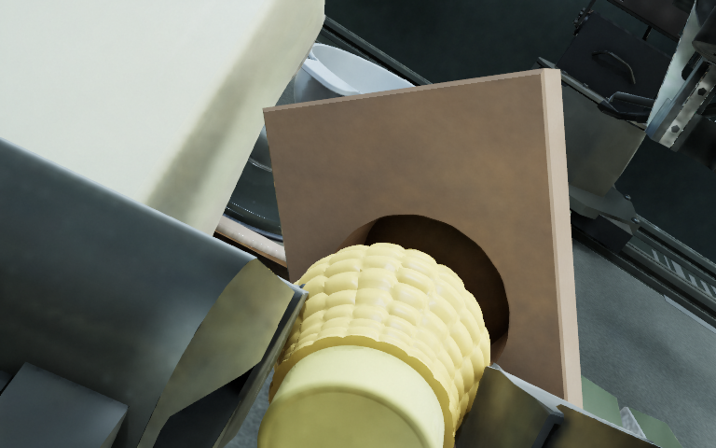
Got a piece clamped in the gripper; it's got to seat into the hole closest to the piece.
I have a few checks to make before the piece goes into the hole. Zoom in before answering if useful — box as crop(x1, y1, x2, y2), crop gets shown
crop(150, 98, 500, 448)
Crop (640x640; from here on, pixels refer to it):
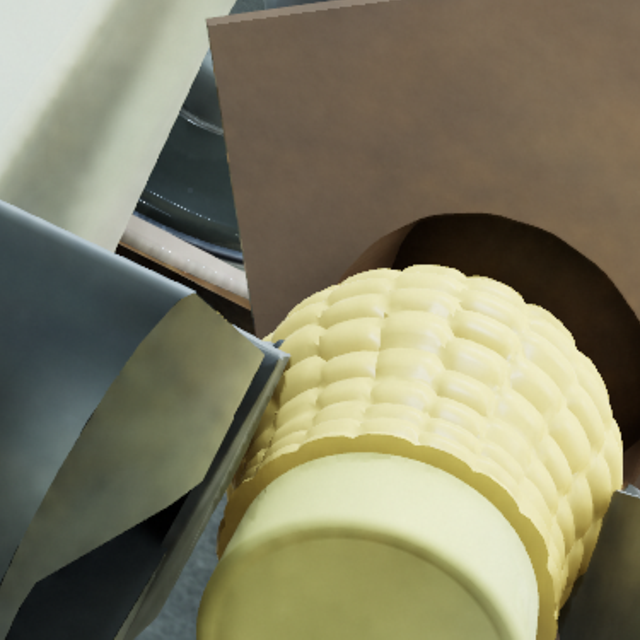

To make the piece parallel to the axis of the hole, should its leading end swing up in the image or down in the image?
Down

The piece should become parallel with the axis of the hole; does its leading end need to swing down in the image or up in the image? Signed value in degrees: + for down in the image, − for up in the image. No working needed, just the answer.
+6

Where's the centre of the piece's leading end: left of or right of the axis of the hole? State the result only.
Left

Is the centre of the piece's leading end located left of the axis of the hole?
Yes

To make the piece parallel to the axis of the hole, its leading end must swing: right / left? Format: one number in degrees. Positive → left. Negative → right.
-11

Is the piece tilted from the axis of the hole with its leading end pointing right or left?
Left
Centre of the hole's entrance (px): (478, 386)
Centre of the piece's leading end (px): (429, 430)
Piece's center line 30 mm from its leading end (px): (373, 614)
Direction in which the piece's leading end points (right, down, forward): [0.19, -0.33, 0.93]
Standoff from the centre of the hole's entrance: 13.7 mm
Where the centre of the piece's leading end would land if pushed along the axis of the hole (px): (469, 385)
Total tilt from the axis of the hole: 12°
